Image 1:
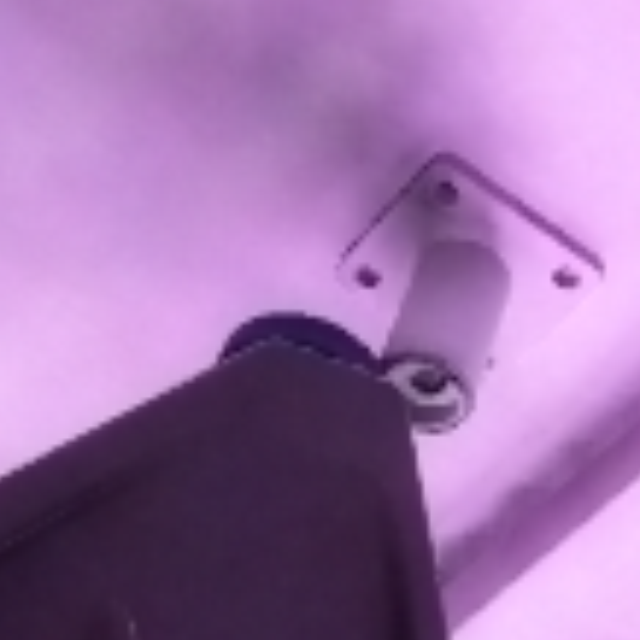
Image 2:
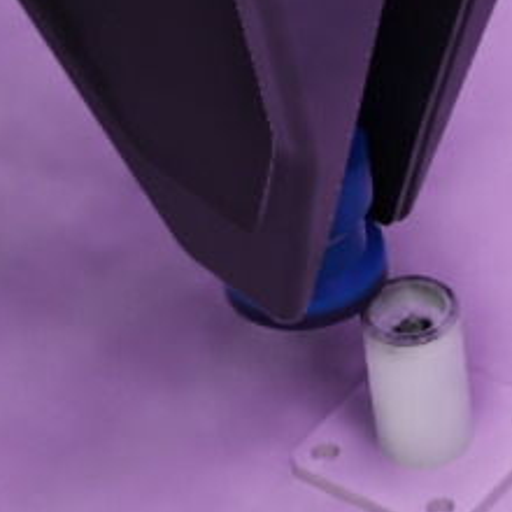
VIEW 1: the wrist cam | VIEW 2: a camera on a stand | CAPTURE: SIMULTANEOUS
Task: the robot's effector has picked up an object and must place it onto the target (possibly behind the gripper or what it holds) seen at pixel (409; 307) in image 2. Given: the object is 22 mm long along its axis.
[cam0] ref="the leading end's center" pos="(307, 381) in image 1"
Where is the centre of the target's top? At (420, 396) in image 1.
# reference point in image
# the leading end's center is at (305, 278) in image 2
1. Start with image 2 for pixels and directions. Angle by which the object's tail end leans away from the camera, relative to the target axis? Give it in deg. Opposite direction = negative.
1
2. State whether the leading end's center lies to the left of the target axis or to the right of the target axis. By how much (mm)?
8.3 mm left
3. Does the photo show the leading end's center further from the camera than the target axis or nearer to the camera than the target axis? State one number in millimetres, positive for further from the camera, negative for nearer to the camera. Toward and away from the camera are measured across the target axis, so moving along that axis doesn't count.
2.8
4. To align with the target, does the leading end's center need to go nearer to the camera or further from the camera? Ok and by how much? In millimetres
2.8 mm nearer
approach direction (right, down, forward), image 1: [0.28, -0.51, 0.81]
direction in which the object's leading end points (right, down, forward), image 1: [0.28, -0.49, 0.82]
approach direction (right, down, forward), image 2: [0.14, 0.75, 0.65]
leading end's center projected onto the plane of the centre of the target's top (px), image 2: (308, 297)
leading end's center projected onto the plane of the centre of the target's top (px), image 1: (315, 362)
